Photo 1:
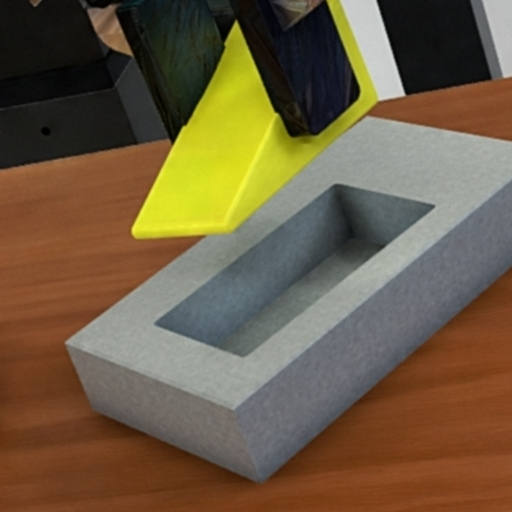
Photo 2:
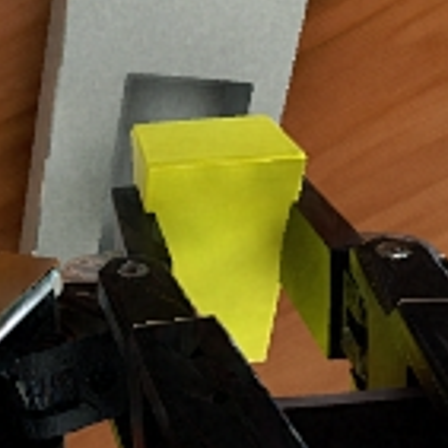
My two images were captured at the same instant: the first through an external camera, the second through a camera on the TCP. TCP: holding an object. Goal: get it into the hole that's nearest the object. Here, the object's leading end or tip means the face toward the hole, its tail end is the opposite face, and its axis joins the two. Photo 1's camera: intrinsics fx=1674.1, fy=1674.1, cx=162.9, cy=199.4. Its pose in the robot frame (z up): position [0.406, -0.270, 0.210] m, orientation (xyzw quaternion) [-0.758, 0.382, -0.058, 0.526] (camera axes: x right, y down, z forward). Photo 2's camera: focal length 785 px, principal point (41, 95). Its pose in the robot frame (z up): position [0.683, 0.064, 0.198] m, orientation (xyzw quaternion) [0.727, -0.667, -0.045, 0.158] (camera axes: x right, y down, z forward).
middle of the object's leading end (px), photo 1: (260, 170)
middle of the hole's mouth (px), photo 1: (295, 264)
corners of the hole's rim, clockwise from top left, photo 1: (150, 324), (335, 182), (437, 205), (247, 359)
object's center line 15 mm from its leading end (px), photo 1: (234, 110)
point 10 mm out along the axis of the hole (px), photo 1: (282, 228)
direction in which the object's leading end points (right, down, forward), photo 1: [0.39, 0.86, 0.32]
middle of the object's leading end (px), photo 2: (201, 243)
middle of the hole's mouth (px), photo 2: (169, 195)
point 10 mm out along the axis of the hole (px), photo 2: (182, 212)
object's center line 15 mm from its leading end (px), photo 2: (216, 276)
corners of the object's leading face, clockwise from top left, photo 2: (130, 122), (267, 113), (267, 355), (141, 363)
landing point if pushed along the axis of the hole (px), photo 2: (168, 196)
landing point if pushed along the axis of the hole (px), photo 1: (292, 265)

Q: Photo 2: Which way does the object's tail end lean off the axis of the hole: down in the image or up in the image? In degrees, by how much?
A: 2° up

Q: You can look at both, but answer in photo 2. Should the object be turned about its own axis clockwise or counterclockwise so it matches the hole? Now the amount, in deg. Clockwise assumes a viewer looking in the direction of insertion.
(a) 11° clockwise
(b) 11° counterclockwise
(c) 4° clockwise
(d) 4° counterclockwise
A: a

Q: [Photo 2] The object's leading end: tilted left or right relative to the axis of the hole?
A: right
